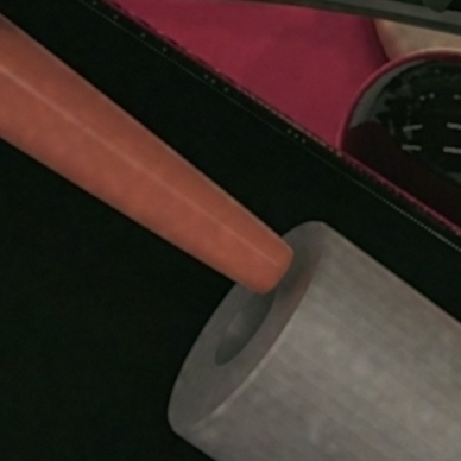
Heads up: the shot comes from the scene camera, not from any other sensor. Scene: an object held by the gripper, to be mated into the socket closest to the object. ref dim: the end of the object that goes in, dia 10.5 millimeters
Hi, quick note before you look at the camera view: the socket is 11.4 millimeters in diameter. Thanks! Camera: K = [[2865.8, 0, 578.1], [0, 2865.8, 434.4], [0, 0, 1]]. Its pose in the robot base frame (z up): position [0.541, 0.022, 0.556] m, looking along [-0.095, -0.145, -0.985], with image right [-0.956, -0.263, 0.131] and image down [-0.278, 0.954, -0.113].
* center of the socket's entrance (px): (245, 324)
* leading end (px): (283, 276)
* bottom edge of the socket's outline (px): (216, 365)
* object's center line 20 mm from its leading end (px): (139, 174)
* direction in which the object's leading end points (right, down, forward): [0.76, 0.54, 0.36]
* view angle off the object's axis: 75 degrees
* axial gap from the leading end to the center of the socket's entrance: 1.0 mm
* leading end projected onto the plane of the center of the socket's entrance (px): (290, 281)
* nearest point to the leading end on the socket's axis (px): (238, 319)
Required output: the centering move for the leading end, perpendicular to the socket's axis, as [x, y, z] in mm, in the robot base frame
[3.6, 5.3, -5.4]
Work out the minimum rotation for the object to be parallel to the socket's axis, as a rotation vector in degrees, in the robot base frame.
[0, -1, 0]
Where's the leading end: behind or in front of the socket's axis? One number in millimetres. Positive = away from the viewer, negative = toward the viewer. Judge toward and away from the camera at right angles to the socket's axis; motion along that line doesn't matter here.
-4.7
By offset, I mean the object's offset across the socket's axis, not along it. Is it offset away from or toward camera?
Toward
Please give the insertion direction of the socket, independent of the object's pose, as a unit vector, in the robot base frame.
[-0.90, 0.27, -0.33]
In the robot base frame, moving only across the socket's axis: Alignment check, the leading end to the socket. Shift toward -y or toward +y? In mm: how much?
5.3 mm +y
